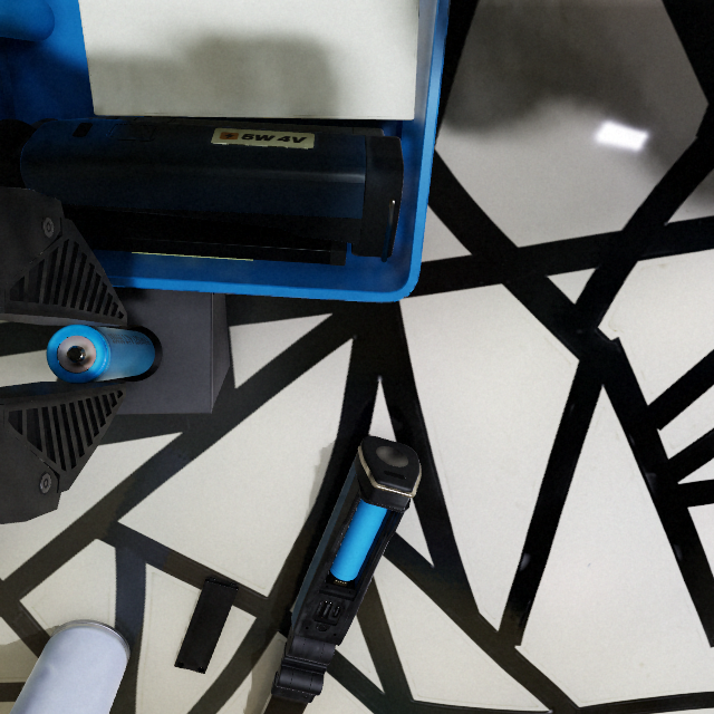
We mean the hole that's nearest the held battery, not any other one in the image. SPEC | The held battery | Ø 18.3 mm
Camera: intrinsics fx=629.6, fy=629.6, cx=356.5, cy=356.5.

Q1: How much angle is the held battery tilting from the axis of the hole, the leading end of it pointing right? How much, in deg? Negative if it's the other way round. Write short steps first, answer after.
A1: Leading end at (132, 353)
50 mm back along its center line: (93, 353)
If it were straight, that would be at (110, 353)
The difference has a component of 16.9 px left
At about 3.21 px/mm, that's 16.9 / 3.21 = 5.3 mm
Its rear end leans asin(5.3 / 50) = 6° that way, so its leading end points right
=> 6
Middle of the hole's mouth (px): (132, 353)
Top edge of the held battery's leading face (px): (132, 330)
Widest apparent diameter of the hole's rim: 60 px
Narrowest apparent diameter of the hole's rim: 57 px
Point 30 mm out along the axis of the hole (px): (121, 353)
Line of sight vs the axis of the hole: 8 deg
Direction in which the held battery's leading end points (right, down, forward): [-0.10, -0.01, 0.99]
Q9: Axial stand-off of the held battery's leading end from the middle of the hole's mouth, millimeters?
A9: Can't tell exactly from nearly end-on: about 0 to 11 mm. A look from the side would settle it.
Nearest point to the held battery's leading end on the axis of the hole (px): (131, 353)
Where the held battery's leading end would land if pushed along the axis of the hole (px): (133, 353)
